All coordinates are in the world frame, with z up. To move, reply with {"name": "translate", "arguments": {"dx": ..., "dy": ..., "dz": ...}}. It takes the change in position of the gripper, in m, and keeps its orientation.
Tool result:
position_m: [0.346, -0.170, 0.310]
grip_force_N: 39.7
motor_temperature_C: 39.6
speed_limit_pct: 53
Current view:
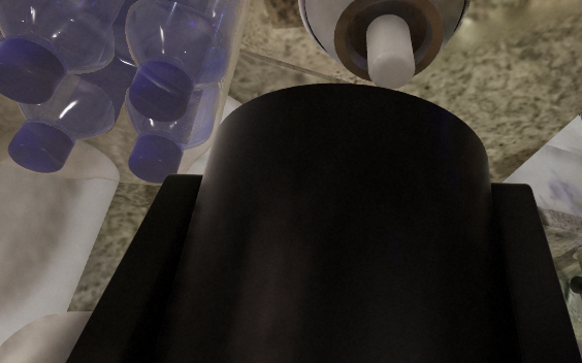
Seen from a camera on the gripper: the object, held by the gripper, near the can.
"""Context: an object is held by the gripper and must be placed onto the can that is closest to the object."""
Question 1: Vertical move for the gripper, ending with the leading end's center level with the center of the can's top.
{"name": "translate", "arguments": {"dx": 0.000, "dy": 0.000, "dz": -0.036}}
